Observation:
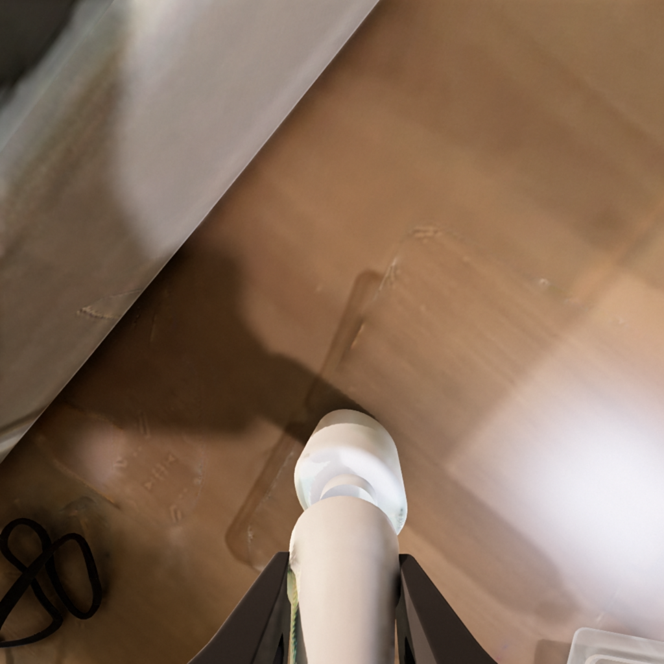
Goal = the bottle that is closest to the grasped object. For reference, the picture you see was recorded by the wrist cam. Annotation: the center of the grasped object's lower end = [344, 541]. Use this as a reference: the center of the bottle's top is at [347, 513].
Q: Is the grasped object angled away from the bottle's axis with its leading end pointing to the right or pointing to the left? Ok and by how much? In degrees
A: 4 degrees left

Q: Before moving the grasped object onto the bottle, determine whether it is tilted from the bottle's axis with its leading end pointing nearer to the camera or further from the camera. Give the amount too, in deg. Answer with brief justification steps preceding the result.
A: Leading end at [344, 541]
20 mm back along its center line: [342, 611]
If it were straight, that would be at [337, 594]
The difference has a component of 17.0 px further from the camera
At about 5.19 px/mm, that's 17.0 / 5.19 = 3.3 mm
Its rear end leans asin(3.3 / 20) = 9° that way, so its leading end points nearer to the camera
Answer: 9 degrees nearer

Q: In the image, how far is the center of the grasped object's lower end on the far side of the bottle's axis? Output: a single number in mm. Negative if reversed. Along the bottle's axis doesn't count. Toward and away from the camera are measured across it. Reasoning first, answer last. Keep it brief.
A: Leading end at [344, 541], bottle at [347, 513]
Gap along the axis ≈ 16.4 mm
Pushed straight on, it lands at [348, 511]
Its miss has a component of 2.5 px nearer to the camera
Scale that way ≈ 3.7 px/mm
Offset = 2.5 / 3.7 = 0.7 mm
Answer: -0.7

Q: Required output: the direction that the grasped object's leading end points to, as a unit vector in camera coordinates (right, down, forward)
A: [0.05, -0.21, 0.98]

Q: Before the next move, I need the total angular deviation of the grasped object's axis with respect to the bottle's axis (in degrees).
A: 10
